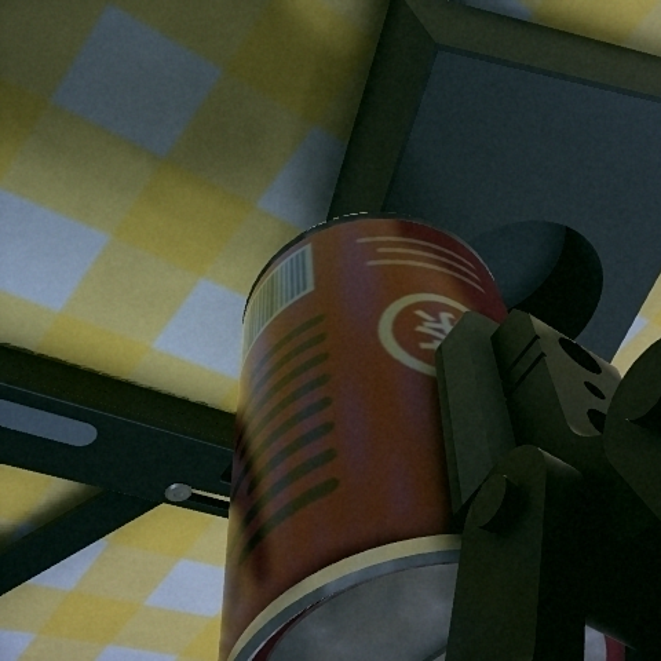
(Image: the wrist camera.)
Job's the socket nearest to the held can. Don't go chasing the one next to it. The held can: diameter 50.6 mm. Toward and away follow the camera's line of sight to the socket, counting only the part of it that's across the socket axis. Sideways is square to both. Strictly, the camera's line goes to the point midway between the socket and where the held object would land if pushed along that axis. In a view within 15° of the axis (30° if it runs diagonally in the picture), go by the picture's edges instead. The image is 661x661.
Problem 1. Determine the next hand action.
Tilt the held can's back end 3.9° right and 10.1° farther from the camera, pivoting on its leading end. Move the held can 30 mm right and 46 mm farther from the camera. Then slide it straight in.

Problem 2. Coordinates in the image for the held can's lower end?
(374, 326)

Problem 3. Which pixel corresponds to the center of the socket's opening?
(512, 304)

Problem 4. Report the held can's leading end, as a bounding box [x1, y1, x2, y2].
[244, 208, 498, 427]

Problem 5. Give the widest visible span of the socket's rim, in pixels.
196 px

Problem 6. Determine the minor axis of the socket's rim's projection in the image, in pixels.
142 px

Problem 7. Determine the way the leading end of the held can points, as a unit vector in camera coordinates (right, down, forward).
[-0.15, -0.52, 0.84]

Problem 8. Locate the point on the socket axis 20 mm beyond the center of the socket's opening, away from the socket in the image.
(539, 352)

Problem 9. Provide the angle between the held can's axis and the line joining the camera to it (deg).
31.6°

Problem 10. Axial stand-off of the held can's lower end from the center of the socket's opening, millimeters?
38 mm

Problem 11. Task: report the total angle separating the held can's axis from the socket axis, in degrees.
10.9°
